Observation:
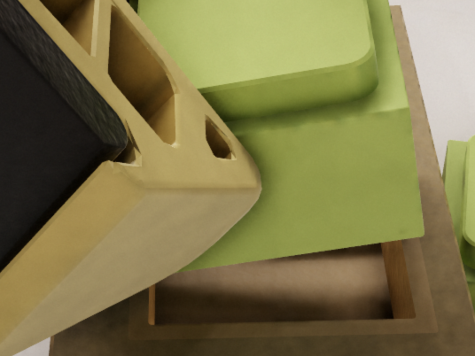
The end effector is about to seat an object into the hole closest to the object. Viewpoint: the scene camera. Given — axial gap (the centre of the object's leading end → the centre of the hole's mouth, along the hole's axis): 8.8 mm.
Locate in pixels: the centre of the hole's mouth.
[274, 228]
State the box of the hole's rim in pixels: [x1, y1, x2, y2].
[148, 145, 416, 324]
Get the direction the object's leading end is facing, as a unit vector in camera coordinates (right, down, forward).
[0.20, 0.71, 0.67]
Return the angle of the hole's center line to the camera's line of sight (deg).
46°
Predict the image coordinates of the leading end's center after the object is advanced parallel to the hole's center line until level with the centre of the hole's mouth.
[280, 218]
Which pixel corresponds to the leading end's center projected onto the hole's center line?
[276, 177]
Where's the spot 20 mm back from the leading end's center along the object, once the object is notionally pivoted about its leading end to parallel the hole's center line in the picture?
[287, 37]
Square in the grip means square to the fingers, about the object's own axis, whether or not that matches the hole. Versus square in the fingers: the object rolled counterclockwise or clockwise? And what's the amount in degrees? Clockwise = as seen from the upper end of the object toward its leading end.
clockwise, 1°
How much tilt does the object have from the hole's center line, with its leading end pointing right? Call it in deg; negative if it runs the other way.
11
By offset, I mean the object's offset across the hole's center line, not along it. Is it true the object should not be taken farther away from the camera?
Yes
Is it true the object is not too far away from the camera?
No
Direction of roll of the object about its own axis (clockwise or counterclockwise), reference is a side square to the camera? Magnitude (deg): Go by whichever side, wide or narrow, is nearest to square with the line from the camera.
clockwise, 6°
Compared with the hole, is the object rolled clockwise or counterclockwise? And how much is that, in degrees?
clockwise, 1°
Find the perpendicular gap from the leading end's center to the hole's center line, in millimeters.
2.0 mm
